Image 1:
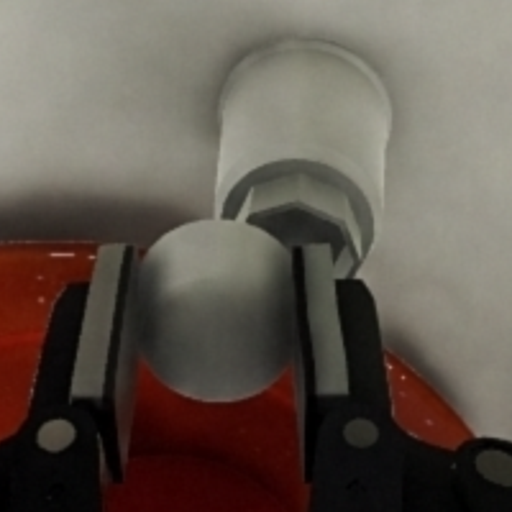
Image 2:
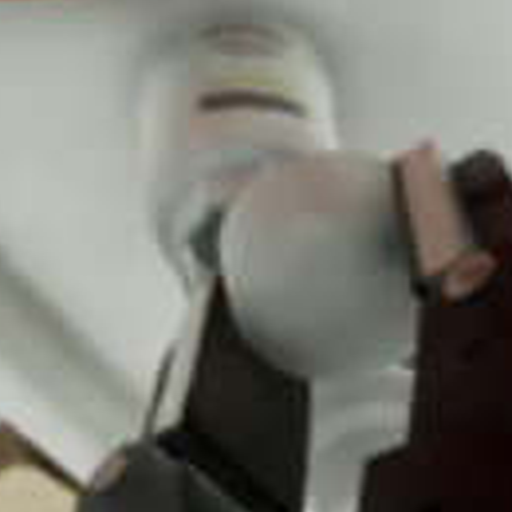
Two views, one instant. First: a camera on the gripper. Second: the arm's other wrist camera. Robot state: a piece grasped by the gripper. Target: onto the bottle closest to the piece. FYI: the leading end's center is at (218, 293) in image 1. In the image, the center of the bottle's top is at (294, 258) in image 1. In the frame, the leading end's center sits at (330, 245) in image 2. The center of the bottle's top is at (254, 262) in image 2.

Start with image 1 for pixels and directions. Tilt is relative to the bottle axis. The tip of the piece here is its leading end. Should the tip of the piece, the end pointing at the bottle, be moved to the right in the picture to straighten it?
Yes
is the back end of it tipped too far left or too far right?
right
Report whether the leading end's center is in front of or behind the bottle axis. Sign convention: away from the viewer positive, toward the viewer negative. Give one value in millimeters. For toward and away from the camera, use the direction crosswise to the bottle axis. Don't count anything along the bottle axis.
2.9
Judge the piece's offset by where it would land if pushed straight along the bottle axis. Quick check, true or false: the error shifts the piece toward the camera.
False
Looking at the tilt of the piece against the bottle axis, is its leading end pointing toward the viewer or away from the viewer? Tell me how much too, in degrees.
away, 3°
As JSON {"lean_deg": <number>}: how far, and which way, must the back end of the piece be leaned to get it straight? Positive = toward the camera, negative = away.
{"lean_deg": -3}
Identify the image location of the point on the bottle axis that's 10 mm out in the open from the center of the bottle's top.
(292, 288)
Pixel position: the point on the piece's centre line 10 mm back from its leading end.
(217, 324)
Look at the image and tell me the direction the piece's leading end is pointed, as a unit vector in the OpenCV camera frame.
[0.04, -0.35, 0.93]
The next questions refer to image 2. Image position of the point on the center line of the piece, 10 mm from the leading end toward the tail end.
(338, 289)
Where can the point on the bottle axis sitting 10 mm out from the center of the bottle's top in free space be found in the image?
(259, 298)
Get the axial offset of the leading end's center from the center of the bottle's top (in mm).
10.9 mm
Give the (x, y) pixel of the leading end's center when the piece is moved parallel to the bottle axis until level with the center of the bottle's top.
(320, 209)
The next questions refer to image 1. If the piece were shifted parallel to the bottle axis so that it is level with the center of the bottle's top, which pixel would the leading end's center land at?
(224, 261)
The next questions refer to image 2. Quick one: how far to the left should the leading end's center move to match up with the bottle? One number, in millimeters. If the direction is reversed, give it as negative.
11.9
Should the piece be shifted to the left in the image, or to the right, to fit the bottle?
It should be shifted to the left.
